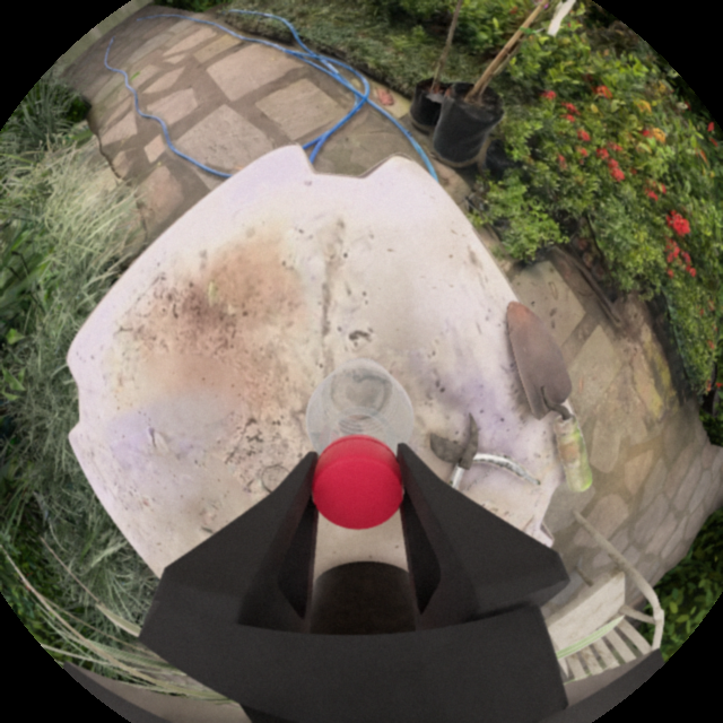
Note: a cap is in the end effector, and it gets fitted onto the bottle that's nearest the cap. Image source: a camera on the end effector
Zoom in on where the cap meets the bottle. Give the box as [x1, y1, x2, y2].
[290, 420, 420, 550]
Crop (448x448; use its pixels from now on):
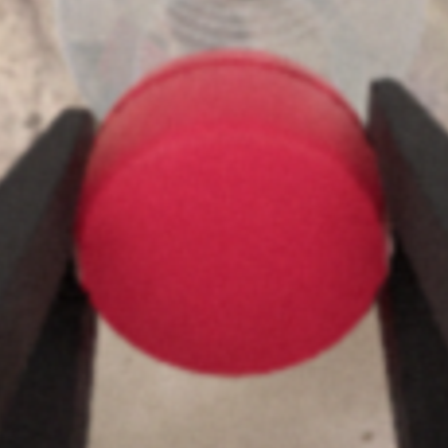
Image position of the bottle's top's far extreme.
[230, 221]
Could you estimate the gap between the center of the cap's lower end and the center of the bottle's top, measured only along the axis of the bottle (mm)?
3.2
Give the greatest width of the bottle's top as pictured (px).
221
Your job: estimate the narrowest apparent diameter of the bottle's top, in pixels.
200
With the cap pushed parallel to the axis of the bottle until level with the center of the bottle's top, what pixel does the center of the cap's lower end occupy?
[233, 166]
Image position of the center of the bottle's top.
[234, 124]
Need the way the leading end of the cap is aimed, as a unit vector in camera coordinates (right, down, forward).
[-0.01, -0.13, 0.99]
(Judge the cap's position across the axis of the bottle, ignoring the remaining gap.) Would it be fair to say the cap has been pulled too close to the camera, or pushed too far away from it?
pushed
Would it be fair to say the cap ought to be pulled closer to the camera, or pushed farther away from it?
pulled
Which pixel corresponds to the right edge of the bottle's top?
[345, 127]
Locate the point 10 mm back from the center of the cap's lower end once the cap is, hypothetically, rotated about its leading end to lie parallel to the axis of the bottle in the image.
[231, 216]
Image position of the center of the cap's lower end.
[232, 177]
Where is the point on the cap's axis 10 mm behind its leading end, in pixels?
[232, 223]
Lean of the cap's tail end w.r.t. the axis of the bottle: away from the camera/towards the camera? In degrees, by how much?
5 degrees away
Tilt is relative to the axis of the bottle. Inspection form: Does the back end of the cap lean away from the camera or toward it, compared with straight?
The back end leans 5° away from the camera.
